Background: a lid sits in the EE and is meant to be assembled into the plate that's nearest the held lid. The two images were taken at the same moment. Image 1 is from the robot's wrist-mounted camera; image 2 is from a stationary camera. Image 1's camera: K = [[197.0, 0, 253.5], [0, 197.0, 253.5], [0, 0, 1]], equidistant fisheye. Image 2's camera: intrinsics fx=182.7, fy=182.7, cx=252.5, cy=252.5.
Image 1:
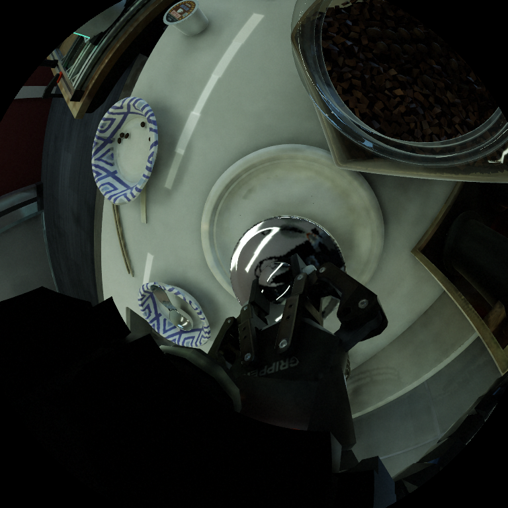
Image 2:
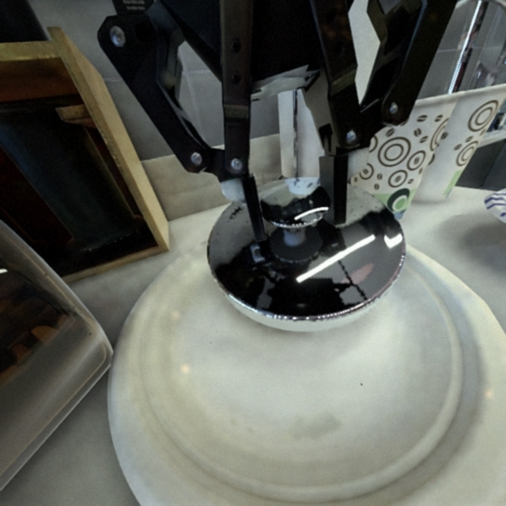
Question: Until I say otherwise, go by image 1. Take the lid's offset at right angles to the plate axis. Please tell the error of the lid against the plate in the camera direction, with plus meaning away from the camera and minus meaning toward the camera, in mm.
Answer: +26 mm
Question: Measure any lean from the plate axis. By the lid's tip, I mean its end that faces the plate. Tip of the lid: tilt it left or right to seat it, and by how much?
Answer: Left by 9°
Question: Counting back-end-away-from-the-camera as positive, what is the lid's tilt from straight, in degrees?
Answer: -16 degrees
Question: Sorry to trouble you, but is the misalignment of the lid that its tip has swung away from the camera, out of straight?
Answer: Yes
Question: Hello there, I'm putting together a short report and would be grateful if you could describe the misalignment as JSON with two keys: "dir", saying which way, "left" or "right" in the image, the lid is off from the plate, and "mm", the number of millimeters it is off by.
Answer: {"dir": "left", "mm": 2}
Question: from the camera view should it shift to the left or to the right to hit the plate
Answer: to the right
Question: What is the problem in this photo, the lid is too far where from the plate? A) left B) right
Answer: A
